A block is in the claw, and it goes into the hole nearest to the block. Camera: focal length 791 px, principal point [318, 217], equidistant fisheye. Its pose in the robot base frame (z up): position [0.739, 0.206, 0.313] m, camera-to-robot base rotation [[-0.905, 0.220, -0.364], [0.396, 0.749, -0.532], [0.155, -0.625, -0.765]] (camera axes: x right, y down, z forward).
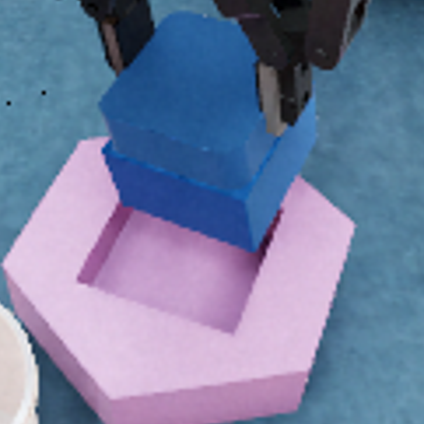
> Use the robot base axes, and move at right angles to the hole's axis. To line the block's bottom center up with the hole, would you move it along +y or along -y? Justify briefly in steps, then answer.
Move right ≈ -14.2 mm, along [-0.93, 0.36, 0.00]
Move farther from the camera ≈ -29.6 mm, along [-0.36, -0.93, 0.00]
y: -14.2 × 0.36 + -29.6 × -0.93 = 22.4 mm
So: +y
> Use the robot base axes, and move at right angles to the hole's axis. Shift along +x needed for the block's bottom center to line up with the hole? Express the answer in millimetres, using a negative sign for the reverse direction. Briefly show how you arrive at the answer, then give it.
Move right ≈ -14.2 mm, along [-0.93, 0.36, 0.00]
Move farther from the camera ≈ -29.6 mm, along [-0.36, -0.93, 0.00]
x: -14.2 × -0.93 + -29.6 × -0.36 = 23.9 mm
So: +23.9
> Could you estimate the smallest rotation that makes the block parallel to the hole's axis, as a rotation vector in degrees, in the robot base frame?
[1, -12, 0]
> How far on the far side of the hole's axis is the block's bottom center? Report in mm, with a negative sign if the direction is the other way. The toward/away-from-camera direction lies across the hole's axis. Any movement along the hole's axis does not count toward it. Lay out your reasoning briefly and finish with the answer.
Bottom at [220, 170], hole at [182, 243]
Gap along the axis ≈ 15.8 mm
Pushed straight in, it lands at [218, 193]
Its miss has a component of 52.2 px farther from the camera
Scale that way ≈ 1.76 px/mm
Offset = 52.2 / 1.76 = 29.7 mm
So: +29.7
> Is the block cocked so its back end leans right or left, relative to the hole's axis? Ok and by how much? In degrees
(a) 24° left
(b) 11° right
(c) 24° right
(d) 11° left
d
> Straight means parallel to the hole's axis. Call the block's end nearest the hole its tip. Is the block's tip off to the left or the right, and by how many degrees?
The right, 11°
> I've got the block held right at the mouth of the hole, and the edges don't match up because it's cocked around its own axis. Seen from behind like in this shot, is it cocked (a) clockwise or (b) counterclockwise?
a
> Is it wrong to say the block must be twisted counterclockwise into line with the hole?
No
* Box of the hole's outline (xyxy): [74, 164, 284, 335]
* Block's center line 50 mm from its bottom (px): [203, 94]
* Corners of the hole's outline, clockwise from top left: [140, 164], [284, 208], [234, 335], [74, 281]
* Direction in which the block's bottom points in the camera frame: [0.03, 0.55, 0.84]
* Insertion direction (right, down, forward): [-0.16, 0.63, 0.76]
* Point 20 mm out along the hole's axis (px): [184, 214]
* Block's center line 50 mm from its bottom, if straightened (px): [228, 85]
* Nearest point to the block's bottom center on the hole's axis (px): [183, 220]
